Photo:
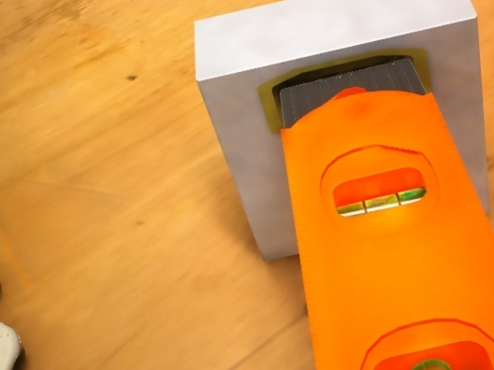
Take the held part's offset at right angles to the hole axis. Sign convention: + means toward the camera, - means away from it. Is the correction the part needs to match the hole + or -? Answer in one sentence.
The correction is -.
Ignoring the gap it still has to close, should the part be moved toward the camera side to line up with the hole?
No
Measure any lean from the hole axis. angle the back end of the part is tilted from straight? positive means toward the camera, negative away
+8°
